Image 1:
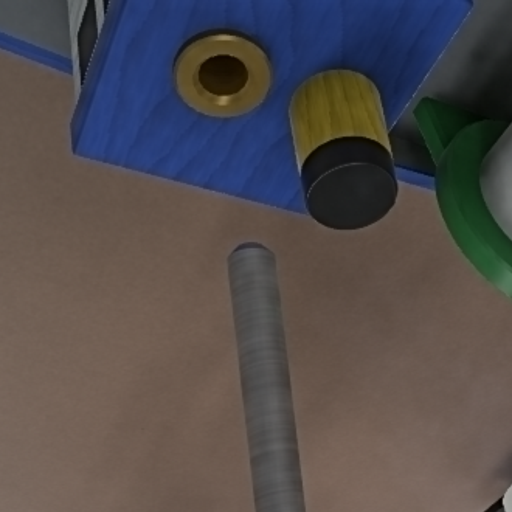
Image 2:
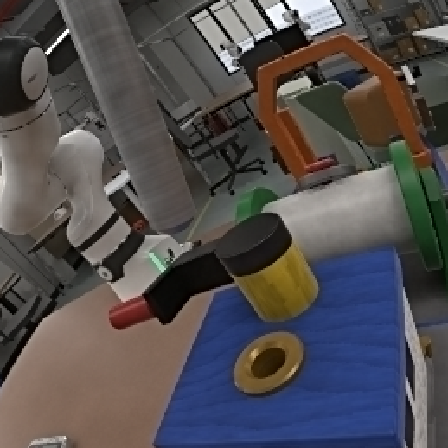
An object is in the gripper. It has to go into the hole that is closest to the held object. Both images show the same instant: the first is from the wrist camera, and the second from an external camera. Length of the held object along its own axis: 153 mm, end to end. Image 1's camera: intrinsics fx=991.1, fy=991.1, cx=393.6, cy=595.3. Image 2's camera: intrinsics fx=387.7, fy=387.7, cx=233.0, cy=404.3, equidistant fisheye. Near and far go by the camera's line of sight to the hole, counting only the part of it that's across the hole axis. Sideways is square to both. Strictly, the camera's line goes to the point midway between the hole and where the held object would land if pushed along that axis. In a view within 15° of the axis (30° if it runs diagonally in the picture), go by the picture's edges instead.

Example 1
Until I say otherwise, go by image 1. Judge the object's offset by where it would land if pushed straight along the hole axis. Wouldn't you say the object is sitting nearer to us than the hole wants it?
No

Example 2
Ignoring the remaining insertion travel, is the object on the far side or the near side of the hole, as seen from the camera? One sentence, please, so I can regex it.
It is on the far side.

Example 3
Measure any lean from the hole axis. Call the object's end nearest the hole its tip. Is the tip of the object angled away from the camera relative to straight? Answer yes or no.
no
